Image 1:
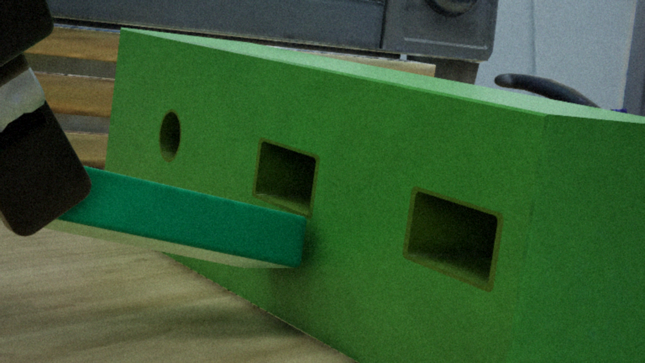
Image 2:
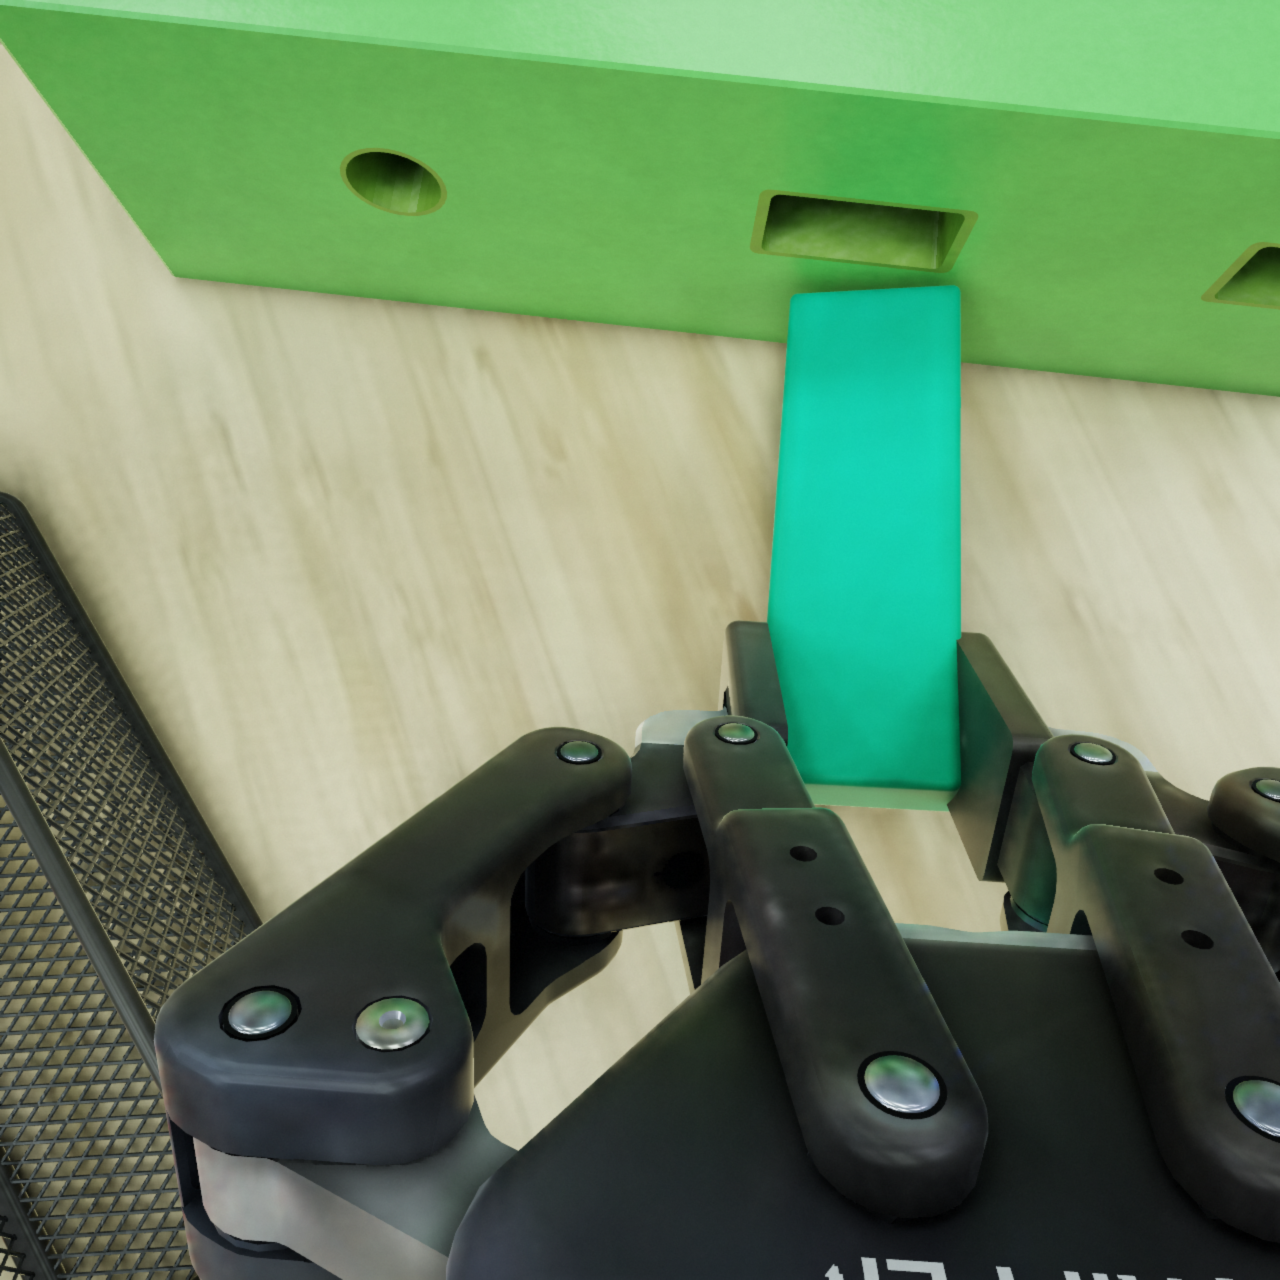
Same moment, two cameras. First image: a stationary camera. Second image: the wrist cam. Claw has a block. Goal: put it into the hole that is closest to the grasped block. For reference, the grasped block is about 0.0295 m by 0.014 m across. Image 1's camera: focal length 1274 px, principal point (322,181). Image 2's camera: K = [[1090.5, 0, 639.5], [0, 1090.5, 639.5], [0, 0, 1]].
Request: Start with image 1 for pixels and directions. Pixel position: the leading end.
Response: (276,243)
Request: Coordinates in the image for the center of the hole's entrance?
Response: (284,176)
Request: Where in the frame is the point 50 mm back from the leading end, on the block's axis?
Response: (112,208)
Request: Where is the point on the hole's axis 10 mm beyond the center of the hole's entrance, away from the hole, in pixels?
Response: (253,175)
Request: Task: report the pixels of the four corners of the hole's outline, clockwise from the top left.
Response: (261,140), (316,158), (308,215), (254,194)
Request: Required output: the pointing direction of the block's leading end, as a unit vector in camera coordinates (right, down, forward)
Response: [0.82, 0.21, 0.54]
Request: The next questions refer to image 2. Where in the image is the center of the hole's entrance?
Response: (859,233)
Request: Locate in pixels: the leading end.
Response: (874,312)
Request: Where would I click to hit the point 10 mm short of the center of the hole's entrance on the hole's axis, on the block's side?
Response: (855,286)
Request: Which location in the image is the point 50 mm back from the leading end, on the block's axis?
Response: (865,557)
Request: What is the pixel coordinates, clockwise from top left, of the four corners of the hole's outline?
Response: (772,193), (967,214), (939,269), (760,250)
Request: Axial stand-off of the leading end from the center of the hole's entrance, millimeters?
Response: 3.6 mm
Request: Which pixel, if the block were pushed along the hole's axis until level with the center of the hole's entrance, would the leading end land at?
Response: (875,294)
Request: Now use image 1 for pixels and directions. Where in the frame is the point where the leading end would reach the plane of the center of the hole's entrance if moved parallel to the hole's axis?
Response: (287,243)
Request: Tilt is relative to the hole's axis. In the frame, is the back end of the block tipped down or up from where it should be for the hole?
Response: up
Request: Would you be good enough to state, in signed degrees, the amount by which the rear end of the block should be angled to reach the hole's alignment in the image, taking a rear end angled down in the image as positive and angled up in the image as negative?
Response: +9°
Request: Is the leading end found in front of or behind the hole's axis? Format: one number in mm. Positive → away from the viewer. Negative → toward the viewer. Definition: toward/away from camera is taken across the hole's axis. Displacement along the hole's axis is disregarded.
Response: -3.4
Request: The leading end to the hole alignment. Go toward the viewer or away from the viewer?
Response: away
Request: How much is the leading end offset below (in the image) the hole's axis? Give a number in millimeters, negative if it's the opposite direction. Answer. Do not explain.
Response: 18.7
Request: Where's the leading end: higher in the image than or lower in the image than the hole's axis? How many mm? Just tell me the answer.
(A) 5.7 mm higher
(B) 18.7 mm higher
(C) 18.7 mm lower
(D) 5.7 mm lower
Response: C
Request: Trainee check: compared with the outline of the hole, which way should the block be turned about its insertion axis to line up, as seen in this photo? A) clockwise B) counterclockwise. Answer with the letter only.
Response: A
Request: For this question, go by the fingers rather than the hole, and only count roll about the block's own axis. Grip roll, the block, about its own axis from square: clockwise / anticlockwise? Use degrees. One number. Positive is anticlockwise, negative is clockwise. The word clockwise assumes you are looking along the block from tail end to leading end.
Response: 13
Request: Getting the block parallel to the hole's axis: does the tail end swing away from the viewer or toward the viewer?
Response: away
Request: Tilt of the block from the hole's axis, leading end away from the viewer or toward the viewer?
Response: away
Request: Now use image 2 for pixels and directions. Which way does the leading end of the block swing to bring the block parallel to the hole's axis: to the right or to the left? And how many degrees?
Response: right, 1°
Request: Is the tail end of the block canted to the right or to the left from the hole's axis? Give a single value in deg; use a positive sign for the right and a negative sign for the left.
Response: 1
